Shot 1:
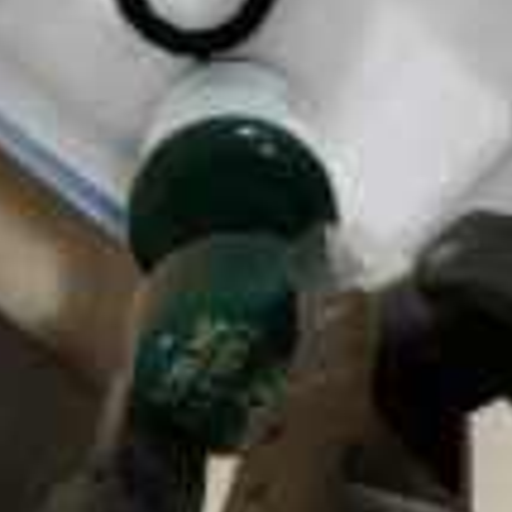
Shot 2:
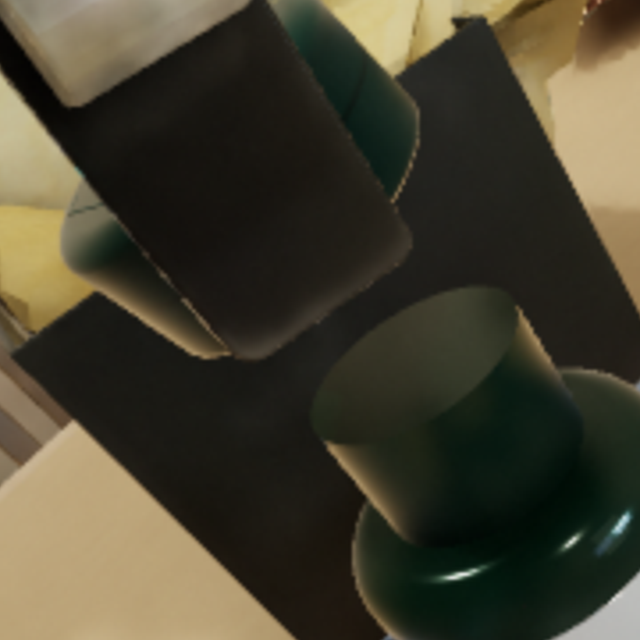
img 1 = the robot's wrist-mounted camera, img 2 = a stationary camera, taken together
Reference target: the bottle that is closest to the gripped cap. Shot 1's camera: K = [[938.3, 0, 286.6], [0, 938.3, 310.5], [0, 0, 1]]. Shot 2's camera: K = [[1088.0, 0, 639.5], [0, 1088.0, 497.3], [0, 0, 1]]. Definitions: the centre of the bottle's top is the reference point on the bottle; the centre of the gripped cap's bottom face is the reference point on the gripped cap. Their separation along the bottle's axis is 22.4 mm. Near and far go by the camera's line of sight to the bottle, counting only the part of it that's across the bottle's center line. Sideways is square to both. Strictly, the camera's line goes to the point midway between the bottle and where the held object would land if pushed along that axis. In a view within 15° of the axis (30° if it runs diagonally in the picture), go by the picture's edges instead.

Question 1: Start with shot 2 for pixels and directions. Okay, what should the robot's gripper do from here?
Swing the gripped cap's tail end 14° to the right, pivoting on its leading end. Shift the gripped cap 1.6 mm to the right and 1.0 mm nearer to the camera. Then push it straight on.
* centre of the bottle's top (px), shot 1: (232, 266)
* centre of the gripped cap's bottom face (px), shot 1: (232, 321)
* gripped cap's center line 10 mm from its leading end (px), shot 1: (240, 353)
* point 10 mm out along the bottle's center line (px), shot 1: (232, 286)
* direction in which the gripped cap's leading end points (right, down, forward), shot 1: [-0.20, -0.58, 0.79]
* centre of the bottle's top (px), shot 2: (413, 361)
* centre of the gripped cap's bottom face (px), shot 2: (299, 224)
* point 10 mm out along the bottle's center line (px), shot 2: (370, 301)
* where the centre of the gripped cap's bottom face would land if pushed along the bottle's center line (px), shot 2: (400, 365)
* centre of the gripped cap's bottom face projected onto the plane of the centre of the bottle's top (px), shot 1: (232, 275)

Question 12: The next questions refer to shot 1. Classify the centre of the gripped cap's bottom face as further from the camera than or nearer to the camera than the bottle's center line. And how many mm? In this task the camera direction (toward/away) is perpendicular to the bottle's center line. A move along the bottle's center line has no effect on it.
1.9 mm further

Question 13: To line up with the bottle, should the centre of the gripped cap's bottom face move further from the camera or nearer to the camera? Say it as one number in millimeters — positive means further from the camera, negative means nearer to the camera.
-1.9

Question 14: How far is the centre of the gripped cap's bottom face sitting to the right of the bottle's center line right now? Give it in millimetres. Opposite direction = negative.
+0.1

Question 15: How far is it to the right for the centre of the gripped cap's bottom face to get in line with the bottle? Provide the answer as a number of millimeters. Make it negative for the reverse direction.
-0.1
